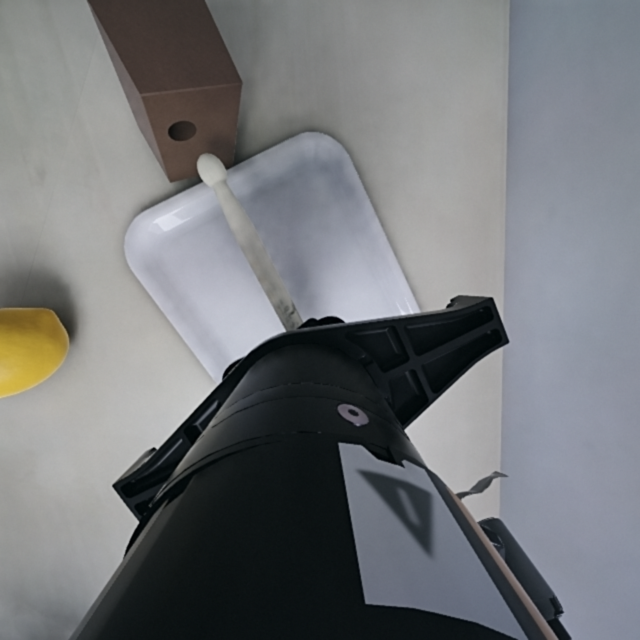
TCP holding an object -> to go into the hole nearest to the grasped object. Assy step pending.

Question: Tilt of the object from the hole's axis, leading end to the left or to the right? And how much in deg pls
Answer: 0°
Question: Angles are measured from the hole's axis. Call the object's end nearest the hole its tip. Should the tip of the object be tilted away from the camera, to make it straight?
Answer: Yes
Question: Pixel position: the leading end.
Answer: (203, 155)
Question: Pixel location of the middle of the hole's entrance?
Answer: (182, 131)
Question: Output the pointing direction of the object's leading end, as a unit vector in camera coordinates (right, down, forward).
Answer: [-0.42, -0.86, -0.27]
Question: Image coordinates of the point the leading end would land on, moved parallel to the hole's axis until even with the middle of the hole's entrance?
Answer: (189, 128)
